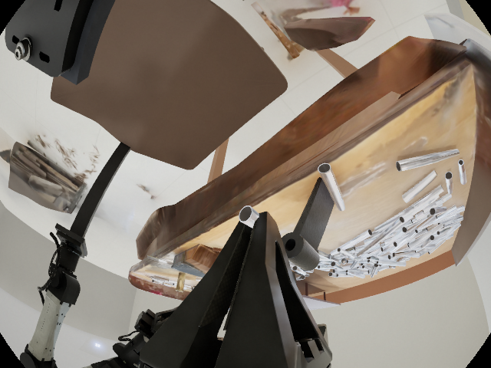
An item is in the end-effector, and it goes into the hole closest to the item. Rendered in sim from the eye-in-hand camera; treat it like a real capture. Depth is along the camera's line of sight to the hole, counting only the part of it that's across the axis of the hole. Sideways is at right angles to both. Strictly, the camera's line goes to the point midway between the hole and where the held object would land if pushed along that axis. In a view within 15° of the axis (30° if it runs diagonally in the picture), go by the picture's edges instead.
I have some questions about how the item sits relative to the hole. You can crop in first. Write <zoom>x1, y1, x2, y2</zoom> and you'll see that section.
<zoom>230, 200, 330, 300</zoom>
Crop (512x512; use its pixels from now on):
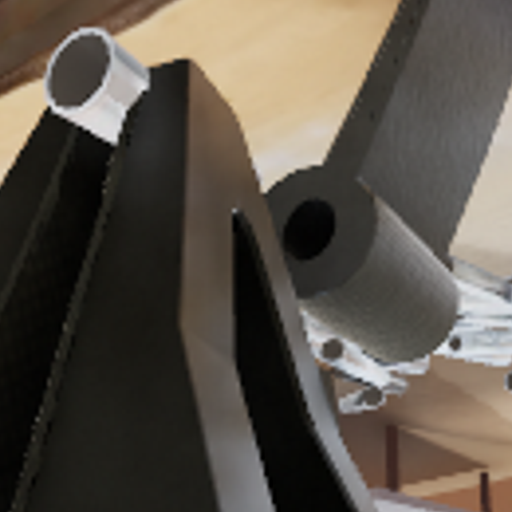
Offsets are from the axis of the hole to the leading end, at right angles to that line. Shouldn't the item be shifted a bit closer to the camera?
Yes
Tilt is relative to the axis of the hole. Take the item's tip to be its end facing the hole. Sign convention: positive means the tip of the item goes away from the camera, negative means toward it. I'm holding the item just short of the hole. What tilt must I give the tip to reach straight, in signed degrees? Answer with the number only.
-10
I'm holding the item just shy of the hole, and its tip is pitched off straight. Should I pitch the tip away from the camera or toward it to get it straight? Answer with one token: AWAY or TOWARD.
TOWARD
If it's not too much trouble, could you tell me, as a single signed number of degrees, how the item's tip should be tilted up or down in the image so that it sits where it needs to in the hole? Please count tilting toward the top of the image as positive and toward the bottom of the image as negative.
-2°
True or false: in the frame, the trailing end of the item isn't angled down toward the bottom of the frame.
False
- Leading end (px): [242, 185]
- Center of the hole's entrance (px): [308, 229]
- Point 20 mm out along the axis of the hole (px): [236, 170]
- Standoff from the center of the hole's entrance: 10.7 mm
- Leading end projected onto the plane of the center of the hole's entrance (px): [279, 215]
